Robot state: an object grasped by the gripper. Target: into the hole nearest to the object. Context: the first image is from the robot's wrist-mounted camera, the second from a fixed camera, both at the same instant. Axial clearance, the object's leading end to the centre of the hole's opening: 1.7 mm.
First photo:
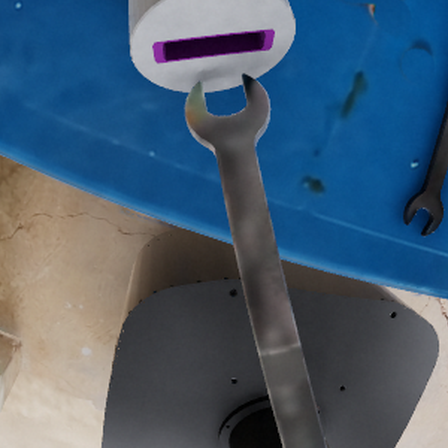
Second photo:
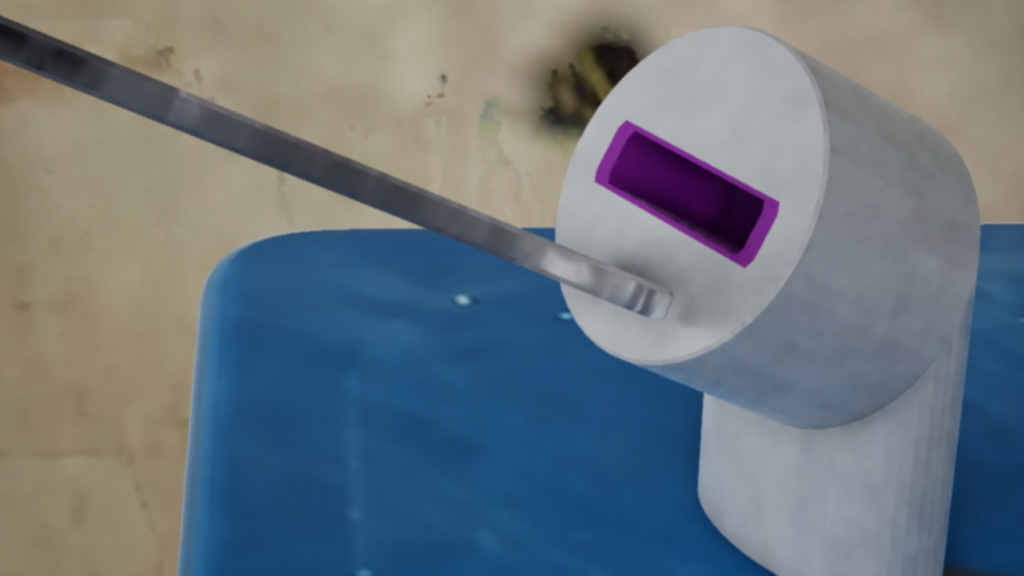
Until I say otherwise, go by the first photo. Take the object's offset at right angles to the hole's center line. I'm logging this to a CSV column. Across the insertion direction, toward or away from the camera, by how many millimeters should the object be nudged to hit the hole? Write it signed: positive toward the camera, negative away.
16.6
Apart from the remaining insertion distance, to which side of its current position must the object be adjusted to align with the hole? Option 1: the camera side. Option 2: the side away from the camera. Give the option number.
1
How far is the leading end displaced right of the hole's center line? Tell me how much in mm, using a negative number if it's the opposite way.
0.3
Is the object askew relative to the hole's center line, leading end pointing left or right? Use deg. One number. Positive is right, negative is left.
1
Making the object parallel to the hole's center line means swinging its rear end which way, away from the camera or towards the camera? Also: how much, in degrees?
towards, 1°
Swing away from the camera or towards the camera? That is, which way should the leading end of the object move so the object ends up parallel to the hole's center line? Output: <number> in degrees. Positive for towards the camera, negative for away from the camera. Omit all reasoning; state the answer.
-1
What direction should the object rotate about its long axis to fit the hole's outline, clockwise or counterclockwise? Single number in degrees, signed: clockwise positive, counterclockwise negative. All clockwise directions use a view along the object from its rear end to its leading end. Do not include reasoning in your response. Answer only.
6
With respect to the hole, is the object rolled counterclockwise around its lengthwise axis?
yes
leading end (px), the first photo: (222, 79)
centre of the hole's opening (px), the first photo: (214, 45)
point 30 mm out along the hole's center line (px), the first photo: (231, 129)
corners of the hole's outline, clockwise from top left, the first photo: (161, 43), (266, 31), (263, 49), (164, 61)
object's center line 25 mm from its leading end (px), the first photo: (234, 145)
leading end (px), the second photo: (634, 292)
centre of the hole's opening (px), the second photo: (683, 191)
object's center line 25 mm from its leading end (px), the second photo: (513, 244)
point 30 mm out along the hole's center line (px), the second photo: (544, 124)
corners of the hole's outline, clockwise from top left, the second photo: (632, 129), (767, 202), (738, 257), (605, 181)
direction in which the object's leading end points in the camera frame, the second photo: [0.71, 0.27, 0.65]
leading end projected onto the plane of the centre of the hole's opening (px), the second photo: (642, 296)
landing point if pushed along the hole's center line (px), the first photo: (221, 75)
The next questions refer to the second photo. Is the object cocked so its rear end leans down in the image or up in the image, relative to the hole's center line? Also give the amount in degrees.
down, 1°
